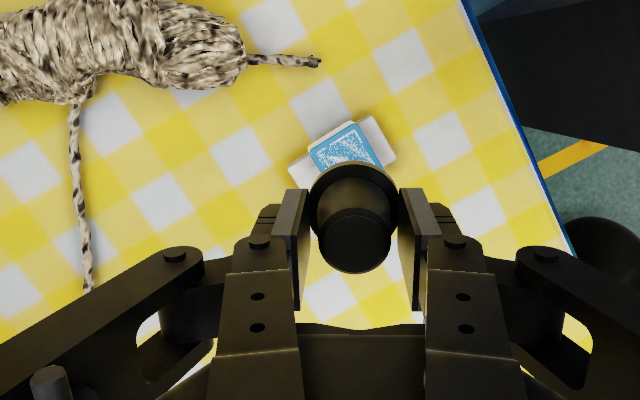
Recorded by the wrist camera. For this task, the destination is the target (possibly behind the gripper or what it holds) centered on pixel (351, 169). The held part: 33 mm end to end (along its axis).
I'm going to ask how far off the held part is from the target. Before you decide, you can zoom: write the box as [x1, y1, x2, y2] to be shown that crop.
[200, 50, 480, 330]
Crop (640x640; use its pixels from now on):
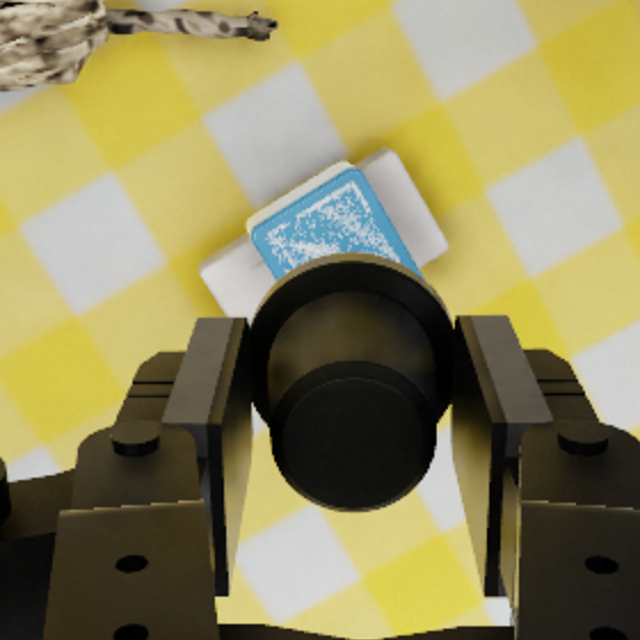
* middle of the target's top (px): (346, 272)
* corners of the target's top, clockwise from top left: (245, 232), (357, 162), (444, 311), (336, 377)
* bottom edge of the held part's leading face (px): (349, 446)
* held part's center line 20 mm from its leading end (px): (352, 402)
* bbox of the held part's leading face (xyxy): [246, 250, 456, 446]
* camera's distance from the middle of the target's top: 27.6 cm
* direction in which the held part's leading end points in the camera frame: [0.05, -0.33, 0.94]
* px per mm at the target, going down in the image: 4.0
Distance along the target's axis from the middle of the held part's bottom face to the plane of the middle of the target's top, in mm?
Can't tell exactly from nearly end-on: about 103 to 132 mm. A side view would settle it.
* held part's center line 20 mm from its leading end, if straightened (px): (376, 391)
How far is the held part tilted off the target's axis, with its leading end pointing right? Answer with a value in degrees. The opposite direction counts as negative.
+9
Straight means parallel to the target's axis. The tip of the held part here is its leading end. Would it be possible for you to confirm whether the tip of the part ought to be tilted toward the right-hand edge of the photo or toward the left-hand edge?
It ought to be tilted toward the left-hand edge.
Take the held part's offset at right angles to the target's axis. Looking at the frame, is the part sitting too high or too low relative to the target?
Too high
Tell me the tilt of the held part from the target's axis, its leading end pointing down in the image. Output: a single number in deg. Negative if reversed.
-4
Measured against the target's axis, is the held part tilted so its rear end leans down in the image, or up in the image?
down
